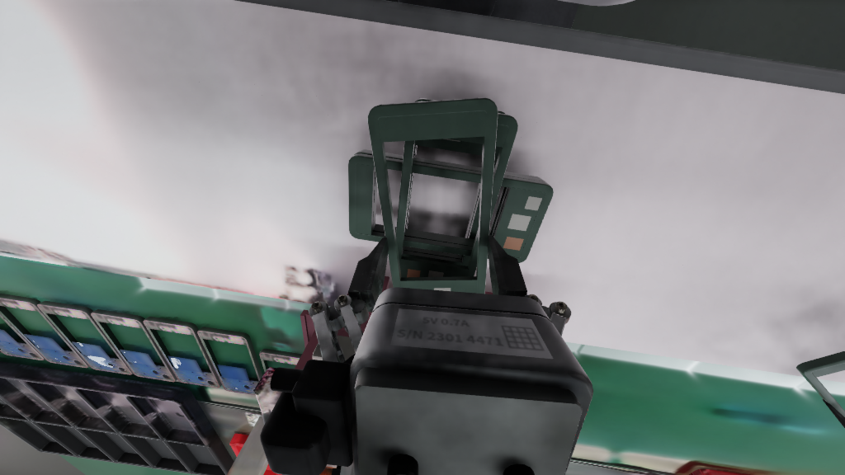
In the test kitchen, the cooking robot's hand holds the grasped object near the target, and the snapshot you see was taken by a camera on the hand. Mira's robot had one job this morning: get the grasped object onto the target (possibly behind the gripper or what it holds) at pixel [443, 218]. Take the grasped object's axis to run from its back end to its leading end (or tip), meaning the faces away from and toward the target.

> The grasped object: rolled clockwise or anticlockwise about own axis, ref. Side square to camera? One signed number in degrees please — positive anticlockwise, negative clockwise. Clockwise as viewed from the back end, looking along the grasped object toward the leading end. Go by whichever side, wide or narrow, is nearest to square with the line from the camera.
3
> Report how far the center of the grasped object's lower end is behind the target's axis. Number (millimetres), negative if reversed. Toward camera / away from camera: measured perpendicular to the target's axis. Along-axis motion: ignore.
-4.9
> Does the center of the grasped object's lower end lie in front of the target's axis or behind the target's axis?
in front
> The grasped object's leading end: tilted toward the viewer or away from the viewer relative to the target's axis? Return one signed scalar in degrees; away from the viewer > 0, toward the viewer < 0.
0
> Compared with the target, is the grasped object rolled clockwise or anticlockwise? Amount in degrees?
11° anticlockwise
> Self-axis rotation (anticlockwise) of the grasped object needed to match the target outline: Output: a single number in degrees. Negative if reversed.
-11
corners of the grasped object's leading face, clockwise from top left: [367, 105], [497, 96], [482, 305], [397, 305]
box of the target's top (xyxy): [390, 99, 522, 298]
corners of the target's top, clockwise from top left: [407, 99], [522, 117], [468, 298], [390, 286]
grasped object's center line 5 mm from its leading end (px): [436, 227]
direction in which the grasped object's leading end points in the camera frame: [0.06, -0.50, 0.86]
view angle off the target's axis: 26°
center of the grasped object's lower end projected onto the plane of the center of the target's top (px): [437, 212]
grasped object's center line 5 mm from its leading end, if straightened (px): [436, 227]
